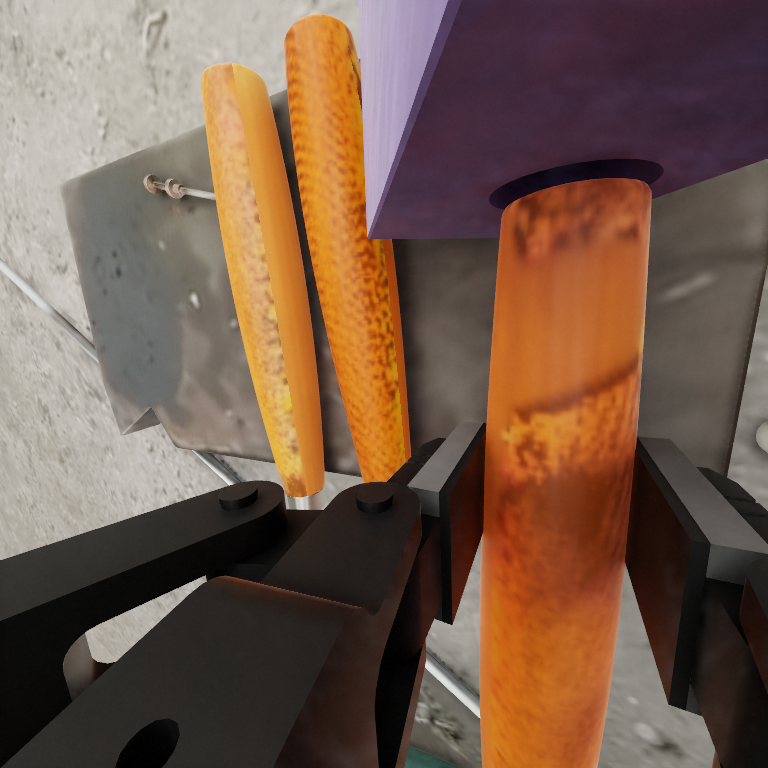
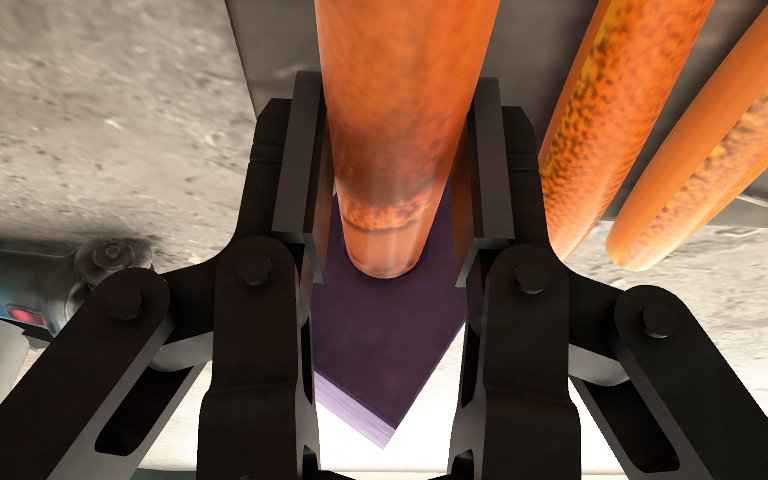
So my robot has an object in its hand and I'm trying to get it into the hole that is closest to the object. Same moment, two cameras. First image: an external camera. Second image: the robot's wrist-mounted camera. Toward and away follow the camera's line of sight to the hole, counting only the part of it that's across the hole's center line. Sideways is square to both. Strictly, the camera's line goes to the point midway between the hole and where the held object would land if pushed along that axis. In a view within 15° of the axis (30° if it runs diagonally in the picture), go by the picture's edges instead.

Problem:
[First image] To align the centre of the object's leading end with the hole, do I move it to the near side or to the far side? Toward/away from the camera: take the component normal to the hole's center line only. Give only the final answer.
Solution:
Far side
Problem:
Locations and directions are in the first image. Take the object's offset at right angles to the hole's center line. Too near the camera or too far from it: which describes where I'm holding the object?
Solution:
Too near the camera.
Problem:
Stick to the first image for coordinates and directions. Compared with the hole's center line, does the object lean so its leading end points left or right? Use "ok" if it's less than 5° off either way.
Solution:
ok
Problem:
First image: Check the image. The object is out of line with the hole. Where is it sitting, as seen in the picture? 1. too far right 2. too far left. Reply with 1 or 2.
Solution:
1
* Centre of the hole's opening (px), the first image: [567, 190]
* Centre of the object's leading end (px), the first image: [570, 198]
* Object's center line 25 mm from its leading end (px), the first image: [560, 342]
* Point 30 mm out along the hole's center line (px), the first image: [553, 353]
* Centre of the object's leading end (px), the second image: [384, 245]
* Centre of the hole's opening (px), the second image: [385, 237]
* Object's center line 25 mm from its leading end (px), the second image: [387, 202]
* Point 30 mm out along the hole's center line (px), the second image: [393, 183]
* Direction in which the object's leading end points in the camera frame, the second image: [-0.04, 0.45, 0.89]
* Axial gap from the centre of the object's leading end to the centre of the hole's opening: 2.4 mm
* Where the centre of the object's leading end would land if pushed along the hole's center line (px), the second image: [383, 249]
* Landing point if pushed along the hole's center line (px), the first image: [571, 183]
